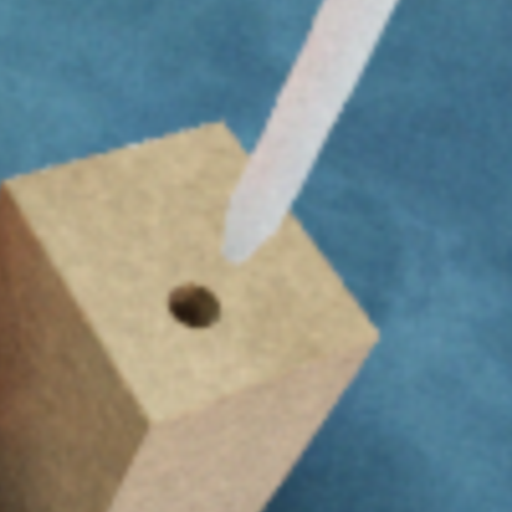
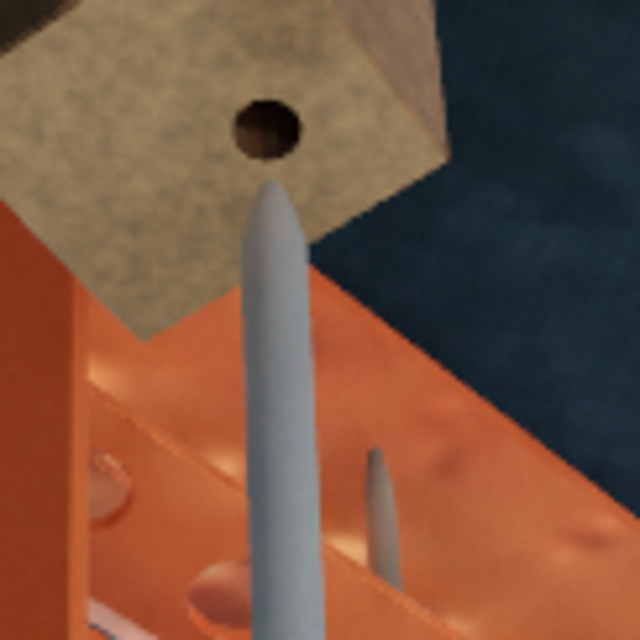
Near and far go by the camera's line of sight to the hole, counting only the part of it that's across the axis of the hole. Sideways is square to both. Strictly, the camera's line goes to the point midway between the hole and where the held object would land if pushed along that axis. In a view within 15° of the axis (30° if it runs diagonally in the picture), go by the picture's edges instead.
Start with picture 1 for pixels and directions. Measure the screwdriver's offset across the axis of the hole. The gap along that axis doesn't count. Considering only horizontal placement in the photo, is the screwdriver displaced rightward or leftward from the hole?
It's displaced rightward.
